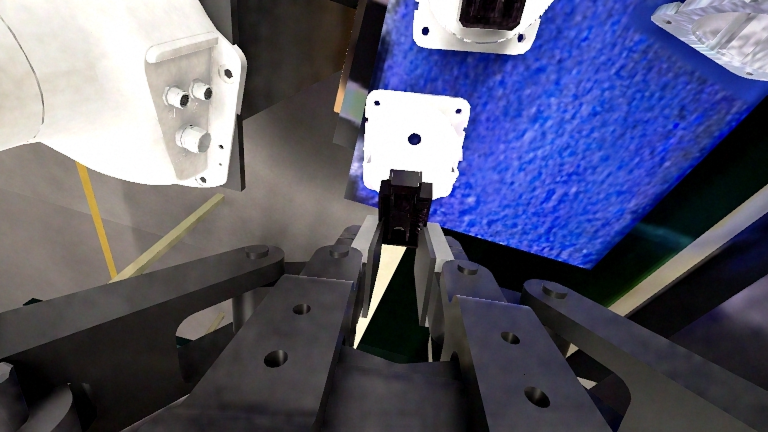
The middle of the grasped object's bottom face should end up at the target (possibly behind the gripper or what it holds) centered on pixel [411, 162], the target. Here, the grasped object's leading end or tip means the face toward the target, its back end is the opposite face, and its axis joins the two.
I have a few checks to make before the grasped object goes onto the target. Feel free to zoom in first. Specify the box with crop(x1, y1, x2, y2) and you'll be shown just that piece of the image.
crop(310, 50, 560, 300)
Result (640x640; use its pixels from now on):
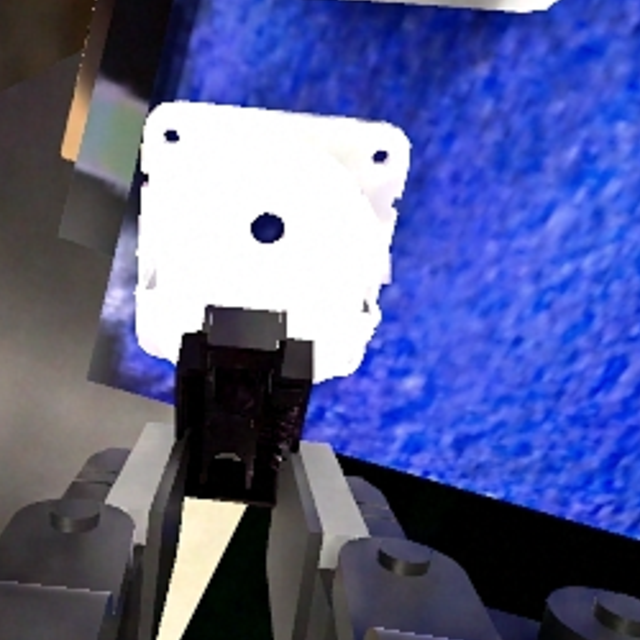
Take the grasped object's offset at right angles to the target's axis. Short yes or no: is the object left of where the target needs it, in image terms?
Yes
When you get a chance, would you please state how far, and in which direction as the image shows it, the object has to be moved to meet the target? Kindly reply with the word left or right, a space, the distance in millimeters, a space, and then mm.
right 1.9 mm
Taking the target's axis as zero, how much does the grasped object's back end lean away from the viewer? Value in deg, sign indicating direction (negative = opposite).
+15.8
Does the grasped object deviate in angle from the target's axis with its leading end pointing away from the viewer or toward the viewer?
toward
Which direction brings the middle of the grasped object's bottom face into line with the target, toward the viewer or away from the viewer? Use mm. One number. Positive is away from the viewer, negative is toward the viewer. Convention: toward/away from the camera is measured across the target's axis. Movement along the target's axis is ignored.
-8.6
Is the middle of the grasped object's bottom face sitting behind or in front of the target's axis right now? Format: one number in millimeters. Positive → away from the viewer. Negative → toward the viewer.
+8.6
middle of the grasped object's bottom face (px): (241, 396)
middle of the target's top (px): (259, 288)
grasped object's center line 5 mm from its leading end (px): (238, 422)
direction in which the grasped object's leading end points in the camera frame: [0.12, -0.76, 0.64]
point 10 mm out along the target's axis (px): (258, 314)
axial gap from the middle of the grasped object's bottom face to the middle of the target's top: 20.0 mm
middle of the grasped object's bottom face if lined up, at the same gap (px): (257, 344)
